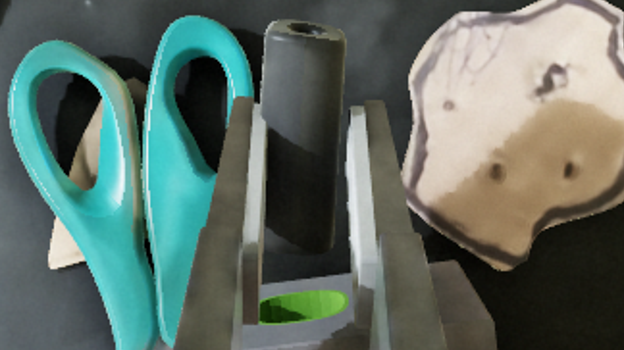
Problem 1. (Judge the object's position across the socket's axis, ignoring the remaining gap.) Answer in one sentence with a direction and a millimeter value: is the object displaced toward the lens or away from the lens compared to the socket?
It is displaced 6 mm away from the lens.
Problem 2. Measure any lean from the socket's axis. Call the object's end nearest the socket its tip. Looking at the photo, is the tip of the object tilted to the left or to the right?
To the left.
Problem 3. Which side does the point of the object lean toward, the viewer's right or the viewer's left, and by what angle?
The viewer's left, 11°
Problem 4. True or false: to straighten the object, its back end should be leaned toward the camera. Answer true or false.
false
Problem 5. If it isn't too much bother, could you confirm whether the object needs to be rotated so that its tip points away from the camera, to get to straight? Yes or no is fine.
No
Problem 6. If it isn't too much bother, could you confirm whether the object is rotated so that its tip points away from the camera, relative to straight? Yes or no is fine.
Yes
